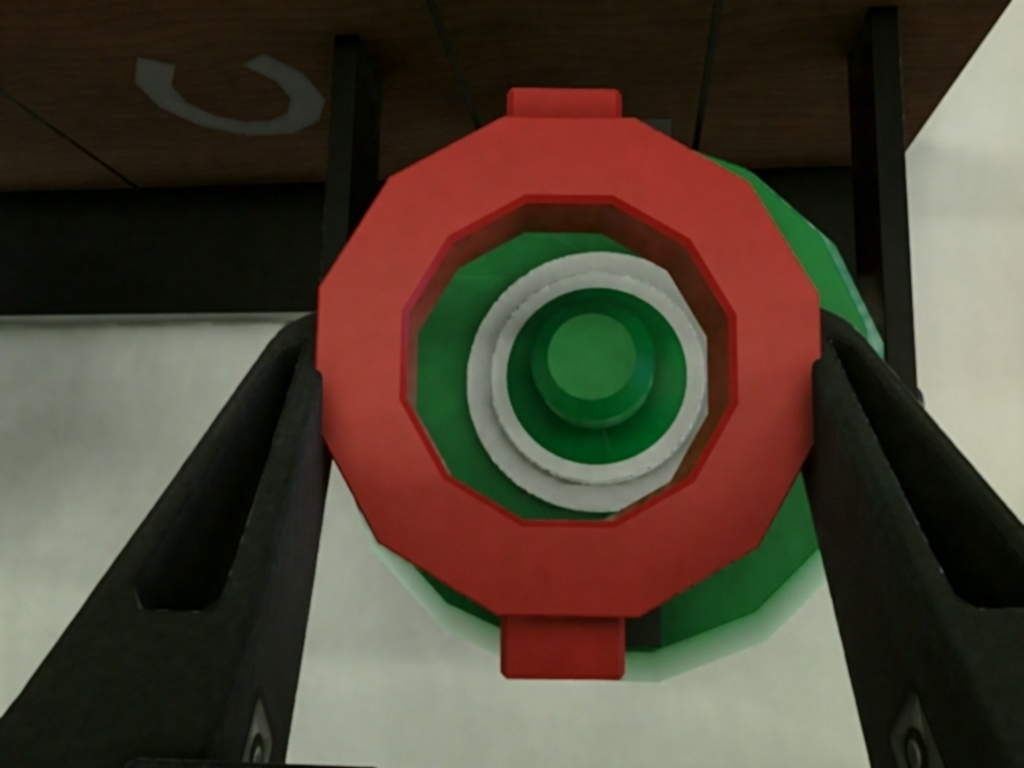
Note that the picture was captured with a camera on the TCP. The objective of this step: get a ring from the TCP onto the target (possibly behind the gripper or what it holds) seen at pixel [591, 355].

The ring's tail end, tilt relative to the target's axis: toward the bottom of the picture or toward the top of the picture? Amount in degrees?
down, 1°

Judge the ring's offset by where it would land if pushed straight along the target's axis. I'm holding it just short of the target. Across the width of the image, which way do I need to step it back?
To the right.

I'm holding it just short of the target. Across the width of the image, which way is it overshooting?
To the left.

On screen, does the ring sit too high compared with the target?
No

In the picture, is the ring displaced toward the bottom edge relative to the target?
Yes

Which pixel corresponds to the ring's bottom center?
[562, 374]

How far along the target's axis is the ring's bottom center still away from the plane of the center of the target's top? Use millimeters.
Can't tell exactly from nearly end-on: about 12 to 28 mm. A look from the side would help.

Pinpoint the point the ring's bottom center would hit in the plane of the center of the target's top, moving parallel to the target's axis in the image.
[571, 396]

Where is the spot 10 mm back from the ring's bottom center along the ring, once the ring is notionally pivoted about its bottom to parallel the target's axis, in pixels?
[555, 360]
